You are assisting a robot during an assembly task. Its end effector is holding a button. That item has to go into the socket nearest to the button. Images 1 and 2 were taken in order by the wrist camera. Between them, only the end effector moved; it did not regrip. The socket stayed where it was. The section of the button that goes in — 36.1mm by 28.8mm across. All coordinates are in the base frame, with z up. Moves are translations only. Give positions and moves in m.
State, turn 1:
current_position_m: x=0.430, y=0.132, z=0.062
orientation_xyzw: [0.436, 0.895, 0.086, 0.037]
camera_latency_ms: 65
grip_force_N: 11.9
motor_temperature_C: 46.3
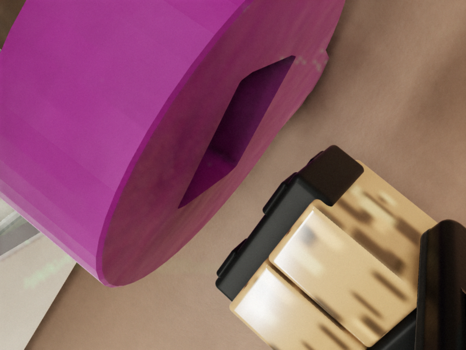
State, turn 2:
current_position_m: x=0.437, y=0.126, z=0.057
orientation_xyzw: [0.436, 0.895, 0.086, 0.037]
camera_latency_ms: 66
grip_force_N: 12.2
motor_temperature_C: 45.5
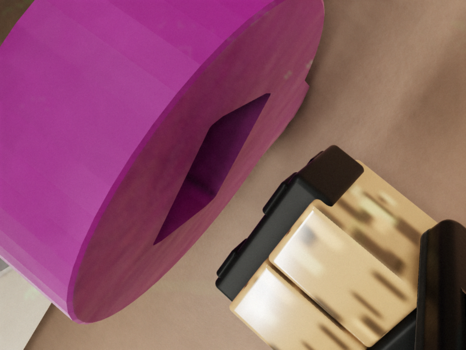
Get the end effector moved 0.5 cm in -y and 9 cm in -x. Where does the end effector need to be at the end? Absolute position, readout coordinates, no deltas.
x=0.347, y=0.121, z=0.057
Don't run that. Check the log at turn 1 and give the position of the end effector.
x=0.430, y=0.132, z=0.062
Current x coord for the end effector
0.437 m
